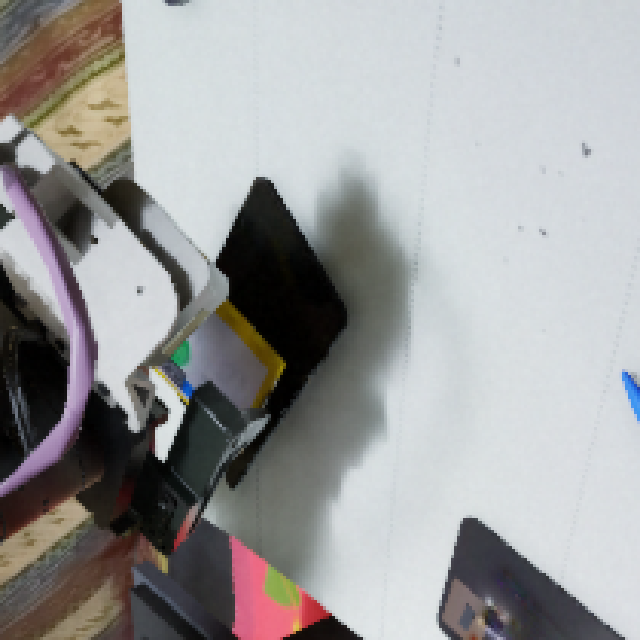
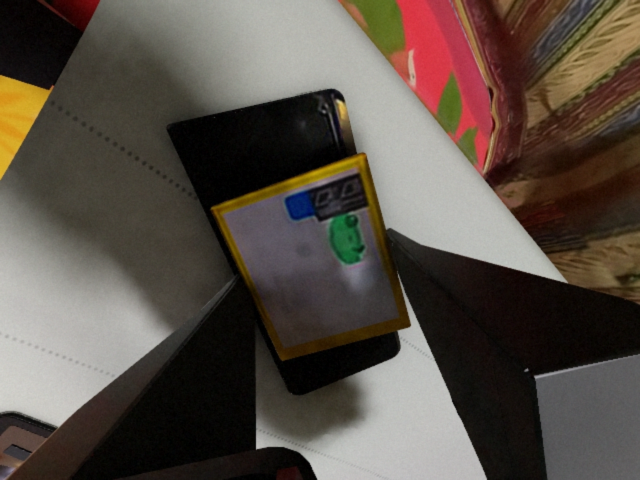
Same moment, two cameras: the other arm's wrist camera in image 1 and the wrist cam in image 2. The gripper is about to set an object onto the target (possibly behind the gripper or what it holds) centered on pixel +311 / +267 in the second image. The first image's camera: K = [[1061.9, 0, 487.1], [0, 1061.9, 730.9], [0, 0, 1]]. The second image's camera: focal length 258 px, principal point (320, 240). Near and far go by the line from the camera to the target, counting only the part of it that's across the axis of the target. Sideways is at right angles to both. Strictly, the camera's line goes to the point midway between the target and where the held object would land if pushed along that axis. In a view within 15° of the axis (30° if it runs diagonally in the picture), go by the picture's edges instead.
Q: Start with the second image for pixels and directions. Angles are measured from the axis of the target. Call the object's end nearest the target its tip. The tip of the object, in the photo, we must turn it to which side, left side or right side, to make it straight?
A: left

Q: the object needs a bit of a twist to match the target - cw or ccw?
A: cw

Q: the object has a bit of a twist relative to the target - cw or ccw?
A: ccw

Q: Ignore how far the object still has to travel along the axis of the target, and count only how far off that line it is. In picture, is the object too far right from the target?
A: Yes

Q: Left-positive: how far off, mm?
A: -2.6 mm

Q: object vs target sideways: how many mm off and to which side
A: 2.6 mm, right

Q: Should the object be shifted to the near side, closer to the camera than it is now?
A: No

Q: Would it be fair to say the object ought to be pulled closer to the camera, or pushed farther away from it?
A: pushed
